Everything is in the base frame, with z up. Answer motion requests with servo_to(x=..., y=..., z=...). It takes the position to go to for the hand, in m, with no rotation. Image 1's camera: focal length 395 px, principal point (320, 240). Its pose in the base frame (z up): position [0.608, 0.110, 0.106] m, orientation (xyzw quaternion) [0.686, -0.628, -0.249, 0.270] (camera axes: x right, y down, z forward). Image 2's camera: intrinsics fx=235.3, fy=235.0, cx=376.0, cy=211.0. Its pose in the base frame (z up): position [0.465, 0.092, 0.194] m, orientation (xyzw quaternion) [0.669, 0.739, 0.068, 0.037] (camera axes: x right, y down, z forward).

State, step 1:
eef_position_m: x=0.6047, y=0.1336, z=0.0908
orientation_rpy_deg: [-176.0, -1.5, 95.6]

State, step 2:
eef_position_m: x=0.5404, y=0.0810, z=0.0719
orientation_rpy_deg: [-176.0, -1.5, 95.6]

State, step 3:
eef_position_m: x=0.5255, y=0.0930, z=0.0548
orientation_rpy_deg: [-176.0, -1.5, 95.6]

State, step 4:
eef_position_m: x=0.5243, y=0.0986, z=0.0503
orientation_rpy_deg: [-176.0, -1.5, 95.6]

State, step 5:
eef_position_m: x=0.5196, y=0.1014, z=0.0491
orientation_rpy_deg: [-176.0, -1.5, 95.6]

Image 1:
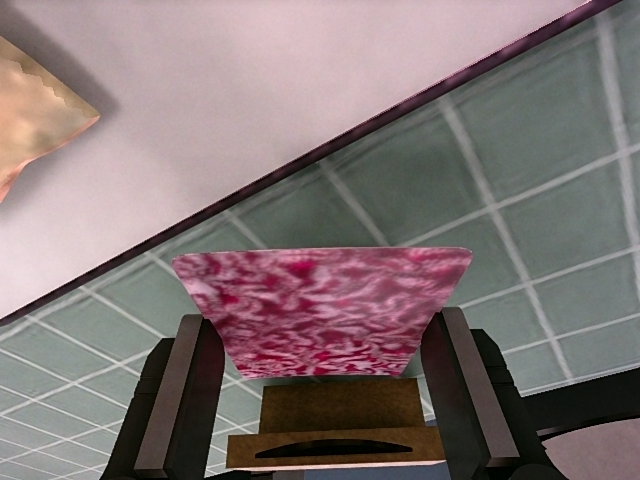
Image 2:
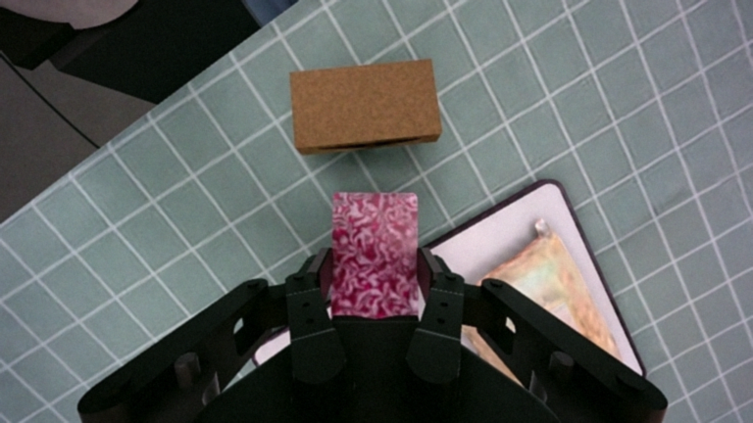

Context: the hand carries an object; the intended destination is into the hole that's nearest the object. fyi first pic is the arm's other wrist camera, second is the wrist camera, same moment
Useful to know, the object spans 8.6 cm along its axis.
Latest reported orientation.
[-176.0, -1.5, 95.6]

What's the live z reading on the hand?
0.0491 m

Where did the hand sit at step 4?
x=0.5243, y=0.0986, z=0.0503
